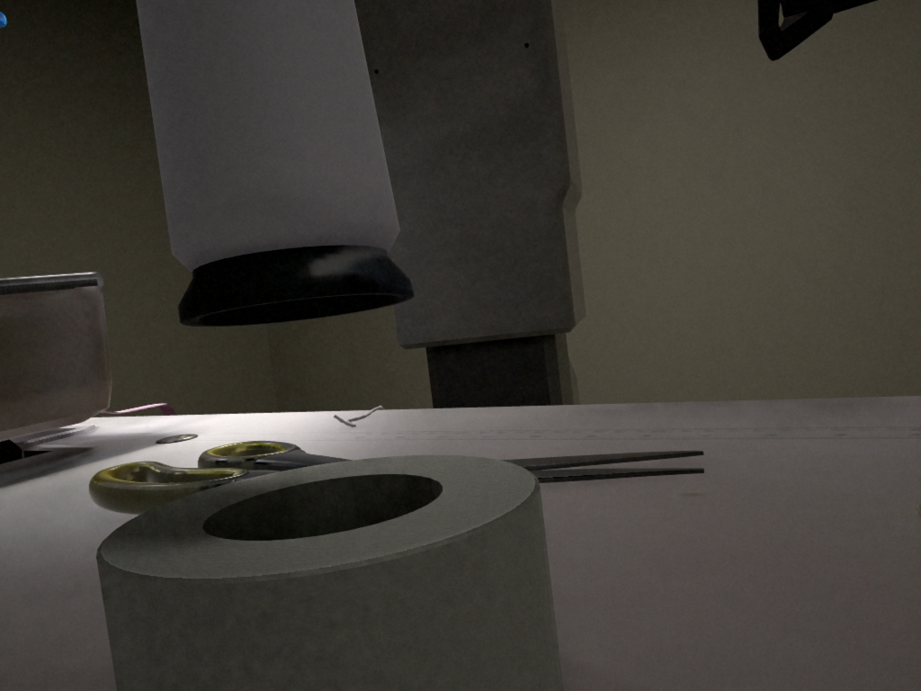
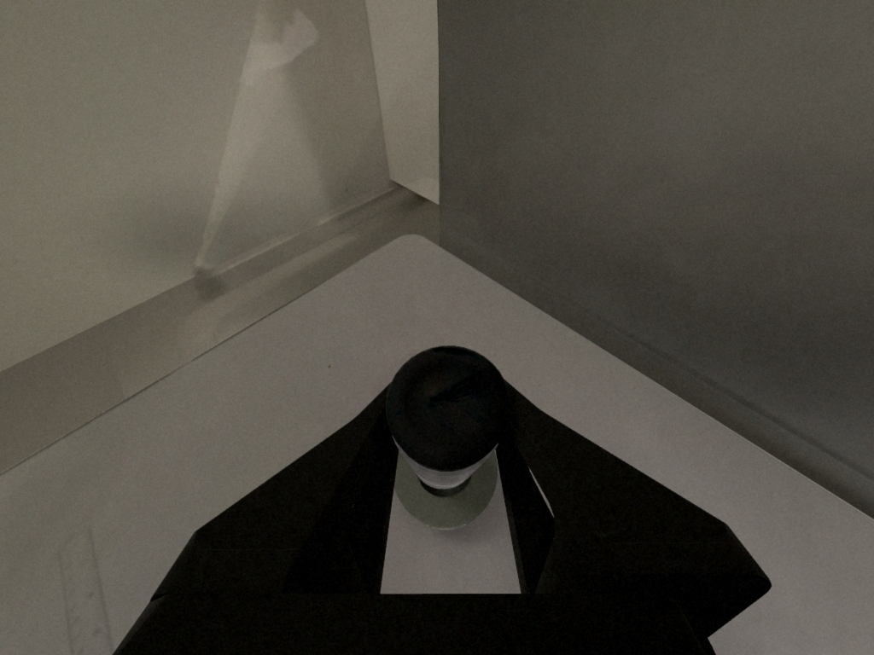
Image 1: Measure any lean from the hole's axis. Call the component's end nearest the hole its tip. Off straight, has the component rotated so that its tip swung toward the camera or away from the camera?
Toward the camera
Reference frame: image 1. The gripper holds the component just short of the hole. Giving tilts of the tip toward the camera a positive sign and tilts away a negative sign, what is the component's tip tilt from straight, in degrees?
+6.5°
